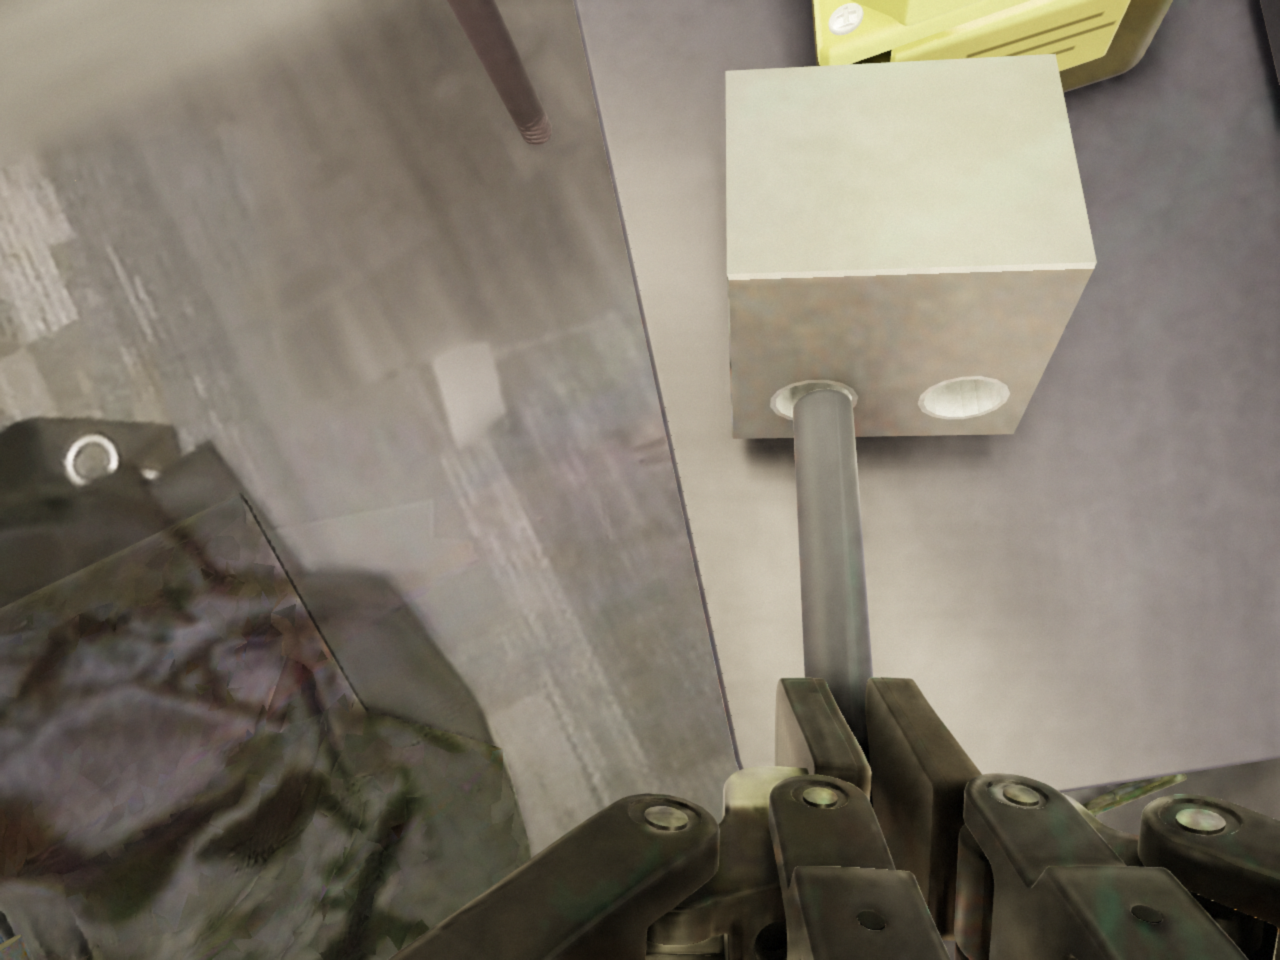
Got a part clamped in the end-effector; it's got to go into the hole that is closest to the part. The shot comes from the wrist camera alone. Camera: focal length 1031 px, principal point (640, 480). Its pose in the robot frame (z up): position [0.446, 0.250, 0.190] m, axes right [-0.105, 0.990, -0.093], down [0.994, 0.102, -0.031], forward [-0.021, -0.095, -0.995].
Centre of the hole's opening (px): (813, 401)
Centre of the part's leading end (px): (822, 399)
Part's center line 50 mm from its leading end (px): (839, 652)
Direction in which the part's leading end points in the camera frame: [0.02, -0.89, 0.45]
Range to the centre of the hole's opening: 20.2 cm
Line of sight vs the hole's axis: 60°
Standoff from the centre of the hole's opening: 0.6 mm
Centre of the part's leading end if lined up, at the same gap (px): (813, 404)
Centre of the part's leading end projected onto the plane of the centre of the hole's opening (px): (822, 396)
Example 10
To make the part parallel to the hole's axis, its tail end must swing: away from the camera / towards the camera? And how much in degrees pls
Away, 1°
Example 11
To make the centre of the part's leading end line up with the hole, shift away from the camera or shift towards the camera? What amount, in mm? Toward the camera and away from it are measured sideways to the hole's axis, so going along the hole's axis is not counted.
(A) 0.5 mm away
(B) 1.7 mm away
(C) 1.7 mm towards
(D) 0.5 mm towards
B
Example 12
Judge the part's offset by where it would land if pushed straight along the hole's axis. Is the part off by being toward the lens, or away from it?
Toward the lens, 1.7 mm.
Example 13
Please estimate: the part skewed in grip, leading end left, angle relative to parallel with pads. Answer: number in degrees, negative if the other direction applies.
-1
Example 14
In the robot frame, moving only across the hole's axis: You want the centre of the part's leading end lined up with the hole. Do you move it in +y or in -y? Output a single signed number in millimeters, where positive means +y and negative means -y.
-1.5
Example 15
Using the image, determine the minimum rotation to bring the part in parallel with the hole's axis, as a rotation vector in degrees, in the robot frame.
[0, 1, 0]
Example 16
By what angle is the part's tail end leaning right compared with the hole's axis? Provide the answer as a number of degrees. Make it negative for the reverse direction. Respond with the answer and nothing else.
1
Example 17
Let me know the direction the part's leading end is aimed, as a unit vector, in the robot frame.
[-0.90, -0.11, -0.42]
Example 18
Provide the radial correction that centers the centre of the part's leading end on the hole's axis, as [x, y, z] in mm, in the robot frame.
[0.9, -1.5, -1.7]
